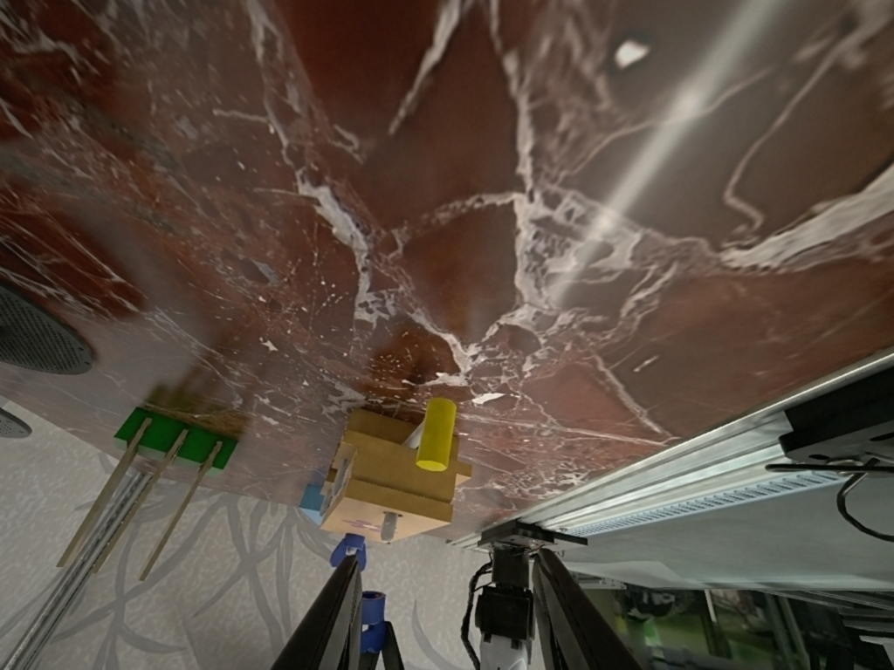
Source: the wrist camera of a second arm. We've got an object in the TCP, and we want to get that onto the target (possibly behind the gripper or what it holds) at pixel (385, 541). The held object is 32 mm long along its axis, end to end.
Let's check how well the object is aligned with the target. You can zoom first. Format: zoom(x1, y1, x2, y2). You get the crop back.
zoom(270, 520, 420, 670)
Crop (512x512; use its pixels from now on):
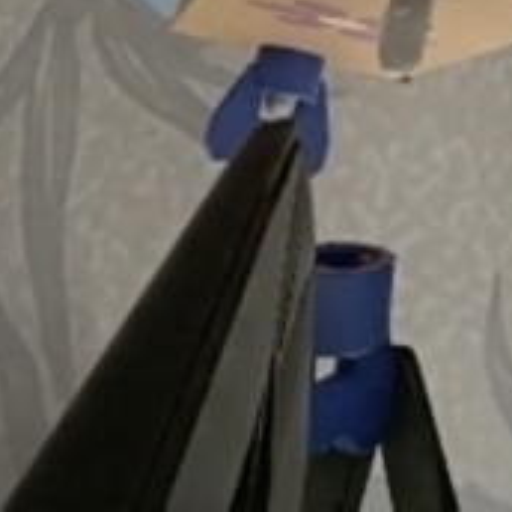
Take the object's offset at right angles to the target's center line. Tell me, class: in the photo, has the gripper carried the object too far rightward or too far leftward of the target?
It has carried it too far leftward.
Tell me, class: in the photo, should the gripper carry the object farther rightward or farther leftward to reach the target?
It should carry it farther rightward.
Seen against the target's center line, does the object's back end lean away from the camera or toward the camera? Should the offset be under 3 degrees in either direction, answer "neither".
away
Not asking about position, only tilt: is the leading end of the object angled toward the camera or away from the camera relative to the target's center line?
toward
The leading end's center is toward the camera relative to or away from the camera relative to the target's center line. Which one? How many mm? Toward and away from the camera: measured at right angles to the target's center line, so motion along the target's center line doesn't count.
Hard to tell from this view: probably between 0.0 mm and 21.0 mm away. A closer look or another angle would help.
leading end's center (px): [338, 255]
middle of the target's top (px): [395, 73]
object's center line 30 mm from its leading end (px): [316, 463]
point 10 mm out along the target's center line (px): [382, 132]
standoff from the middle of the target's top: 29.8 mm
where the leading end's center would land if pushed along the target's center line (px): [380, 72]
